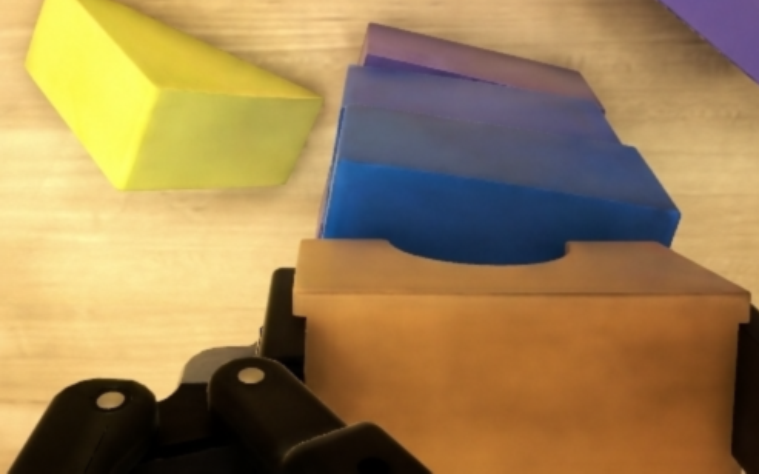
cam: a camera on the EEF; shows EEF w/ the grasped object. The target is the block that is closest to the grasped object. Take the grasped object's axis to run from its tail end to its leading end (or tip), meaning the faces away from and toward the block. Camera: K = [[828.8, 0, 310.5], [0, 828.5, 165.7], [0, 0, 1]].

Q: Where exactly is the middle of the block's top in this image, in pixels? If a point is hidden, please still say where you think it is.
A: (472, 324)
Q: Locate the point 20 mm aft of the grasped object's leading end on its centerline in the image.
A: (495, 360)
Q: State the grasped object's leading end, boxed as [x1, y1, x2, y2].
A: [299, 237, 658, 409]
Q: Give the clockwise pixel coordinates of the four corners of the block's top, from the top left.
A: (332, 155), (686, 209), (592, 468), (290, 422)
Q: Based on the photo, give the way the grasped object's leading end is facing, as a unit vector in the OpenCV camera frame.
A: [0.01, -0.14, 0.99]
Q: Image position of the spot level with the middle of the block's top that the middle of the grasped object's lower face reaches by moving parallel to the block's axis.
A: (468, 282)
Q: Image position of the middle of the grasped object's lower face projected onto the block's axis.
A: (479, 368)
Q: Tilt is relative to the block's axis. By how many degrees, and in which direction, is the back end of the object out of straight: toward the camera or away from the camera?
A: 15°, toward the camera
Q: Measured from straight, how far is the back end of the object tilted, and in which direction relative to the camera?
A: 15°, toward the camera
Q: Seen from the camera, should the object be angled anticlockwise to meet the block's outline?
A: No
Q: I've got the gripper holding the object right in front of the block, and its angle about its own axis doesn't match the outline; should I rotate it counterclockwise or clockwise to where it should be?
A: Rotate it 8° clockwise.
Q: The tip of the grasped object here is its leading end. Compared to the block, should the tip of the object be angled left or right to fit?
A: Right.
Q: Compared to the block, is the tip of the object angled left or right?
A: Left.
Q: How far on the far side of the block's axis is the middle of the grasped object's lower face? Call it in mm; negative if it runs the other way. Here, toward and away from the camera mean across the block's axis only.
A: -11.6
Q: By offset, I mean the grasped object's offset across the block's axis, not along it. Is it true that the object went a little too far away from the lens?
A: No
